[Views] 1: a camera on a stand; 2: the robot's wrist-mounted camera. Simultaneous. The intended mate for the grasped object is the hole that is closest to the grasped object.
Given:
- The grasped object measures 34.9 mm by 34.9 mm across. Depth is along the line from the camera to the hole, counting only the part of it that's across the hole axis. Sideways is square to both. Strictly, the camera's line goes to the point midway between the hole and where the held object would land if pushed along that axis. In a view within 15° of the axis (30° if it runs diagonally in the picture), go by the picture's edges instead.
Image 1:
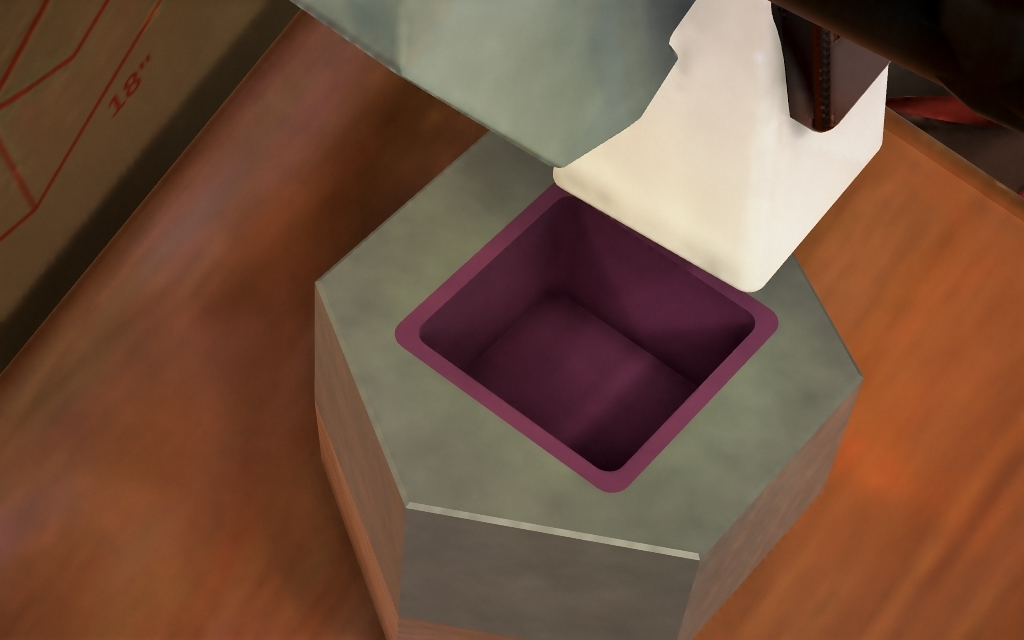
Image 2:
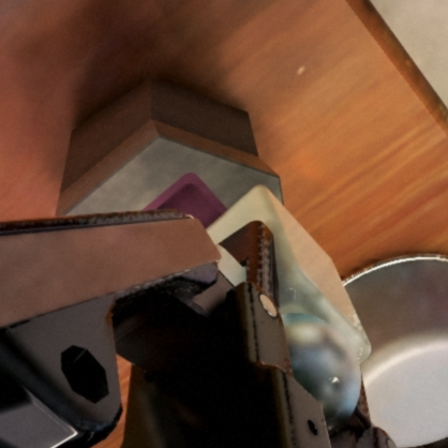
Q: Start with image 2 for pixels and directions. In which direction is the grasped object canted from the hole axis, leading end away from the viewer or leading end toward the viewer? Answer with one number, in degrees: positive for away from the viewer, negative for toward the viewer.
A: +2
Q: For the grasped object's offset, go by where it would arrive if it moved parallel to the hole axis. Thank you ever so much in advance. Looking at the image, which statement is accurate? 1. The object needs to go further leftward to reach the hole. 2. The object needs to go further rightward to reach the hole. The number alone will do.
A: 1
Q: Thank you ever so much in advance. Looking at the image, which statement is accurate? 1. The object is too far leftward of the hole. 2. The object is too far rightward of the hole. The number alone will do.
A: 2
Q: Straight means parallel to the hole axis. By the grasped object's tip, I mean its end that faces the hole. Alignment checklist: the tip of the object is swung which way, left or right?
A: right
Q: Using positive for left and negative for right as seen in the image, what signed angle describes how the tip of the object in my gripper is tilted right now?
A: -5°
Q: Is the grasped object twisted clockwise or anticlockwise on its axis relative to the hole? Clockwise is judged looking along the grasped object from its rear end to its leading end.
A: Anticlockwise
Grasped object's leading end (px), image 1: [717, 163]
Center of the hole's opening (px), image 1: [588, 327]
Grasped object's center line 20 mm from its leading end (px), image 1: [727, 68]
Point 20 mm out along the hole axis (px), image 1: [603, 243]
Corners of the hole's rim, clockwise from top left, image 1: [411, 334], [567, 190], [762, 320], [611, 478]
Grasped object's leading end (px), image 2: [254, 260]
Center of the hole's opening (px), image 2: [184, 258]
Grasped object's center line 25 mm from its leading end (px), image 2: [266, 294]
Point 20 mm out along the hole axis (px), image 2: [192, 280]
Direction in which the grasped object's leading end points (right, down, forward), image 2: [-0.23, -0.30, 0.93]
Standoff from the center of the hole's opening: 26.0 mm
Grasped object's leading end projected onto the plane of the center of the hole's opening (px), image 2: [237, 233]
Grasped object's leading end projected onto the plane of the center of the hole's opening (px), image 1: [691, 275]
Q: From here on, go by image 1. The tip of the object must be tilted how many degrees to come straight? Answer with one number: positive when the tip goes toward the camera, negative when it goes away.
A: +2°
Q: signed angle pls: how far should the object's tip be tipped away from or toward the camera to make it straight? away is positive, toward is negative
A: -2°
